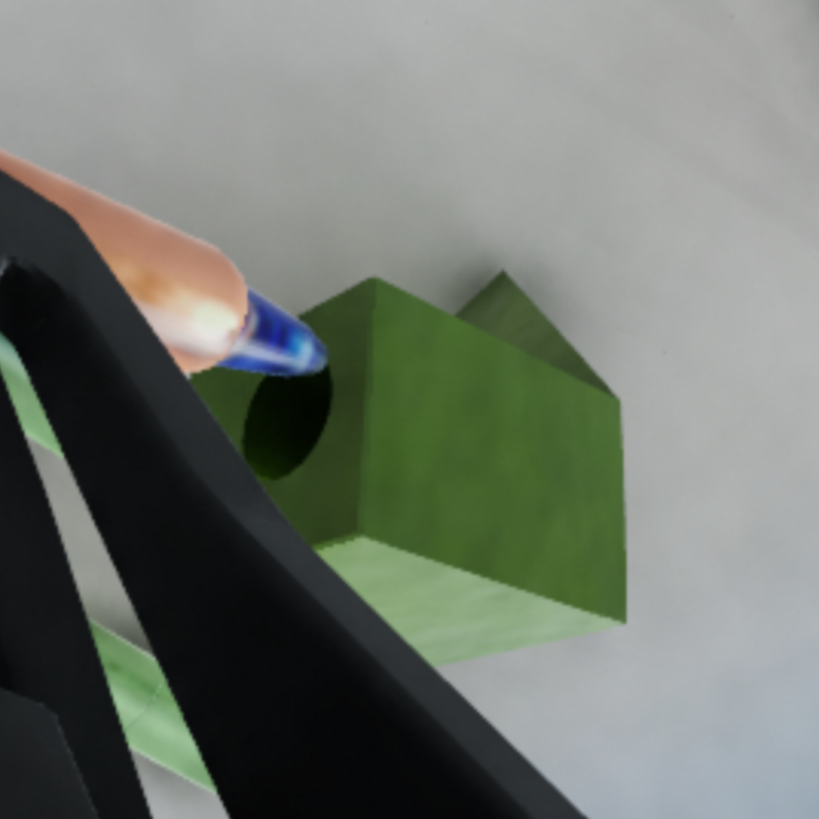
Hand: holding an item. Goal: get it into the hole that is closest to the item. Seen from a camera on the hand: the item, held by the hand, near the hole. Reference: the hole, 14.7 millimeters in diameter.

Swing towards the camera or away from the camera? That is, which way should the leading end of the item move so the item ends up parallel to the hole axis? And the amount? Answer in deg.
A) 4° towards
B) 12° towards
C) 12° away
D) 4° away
B

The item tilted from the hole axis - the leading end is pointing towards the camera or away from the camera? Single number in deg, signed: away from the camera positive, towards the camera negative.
12

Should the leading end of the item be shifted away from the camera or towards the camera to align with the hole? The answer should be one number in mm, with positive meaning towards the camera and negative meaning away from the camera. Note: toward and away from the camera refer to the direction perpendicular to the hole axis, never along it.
-5

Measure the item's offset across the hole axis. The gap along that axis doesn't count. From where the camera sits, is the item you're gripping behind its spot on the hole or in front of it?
In front
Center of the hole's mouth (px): (286, 414)
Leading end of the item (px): (316, 358)
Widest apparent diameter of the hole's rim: 138 px
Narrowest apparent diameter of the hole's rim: 77 px
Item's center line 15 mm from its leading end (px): (214, 319)
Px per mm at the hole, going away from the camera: 5.3
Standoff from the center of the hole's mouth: 3 mm
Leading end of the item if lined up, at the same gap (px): (266, 405)
